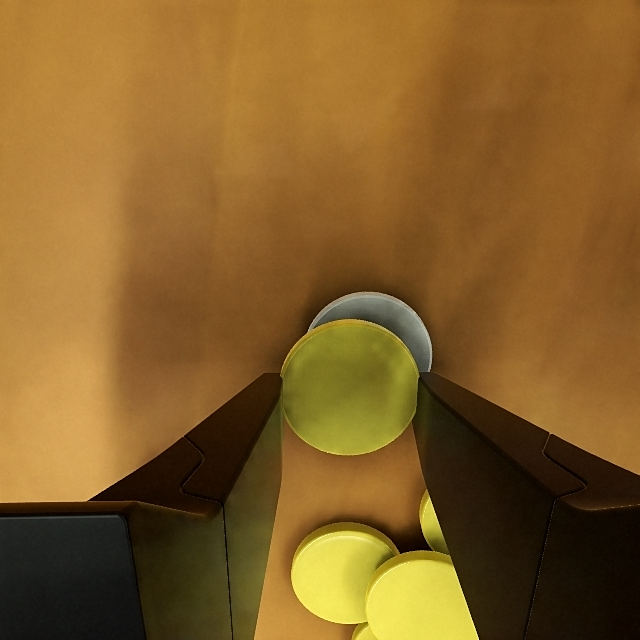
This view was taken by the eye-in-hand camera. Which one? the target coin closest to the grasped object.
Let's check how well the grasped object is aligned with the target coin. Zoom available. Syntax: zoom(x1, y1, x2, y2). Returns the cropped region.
zoom(160, 150, 490, 480)
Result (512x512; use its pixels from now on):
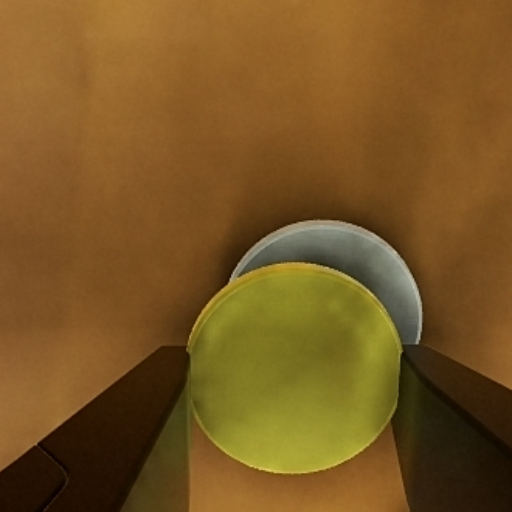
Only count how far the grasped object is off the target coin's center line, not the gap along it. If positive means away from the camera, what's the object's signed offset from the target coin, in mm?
+2.5 mm
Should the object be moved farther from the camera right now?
No
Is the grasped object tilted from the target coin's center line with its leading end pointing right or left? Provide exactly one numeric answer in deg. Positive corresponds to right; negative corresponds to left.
-4
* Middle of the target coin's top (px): (321, 322)
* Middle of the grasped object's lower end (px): (292, 365)
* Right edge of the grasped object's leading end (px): (399, 354)
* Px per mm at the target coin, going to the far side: 6.7
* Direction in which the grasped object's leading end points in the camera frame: [-0.02, -0.26, 0.96]
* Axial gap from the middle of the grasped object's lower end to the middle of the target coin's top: 8.6 mm
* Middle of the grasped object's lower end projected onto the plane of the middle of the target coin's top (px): (292, 341)
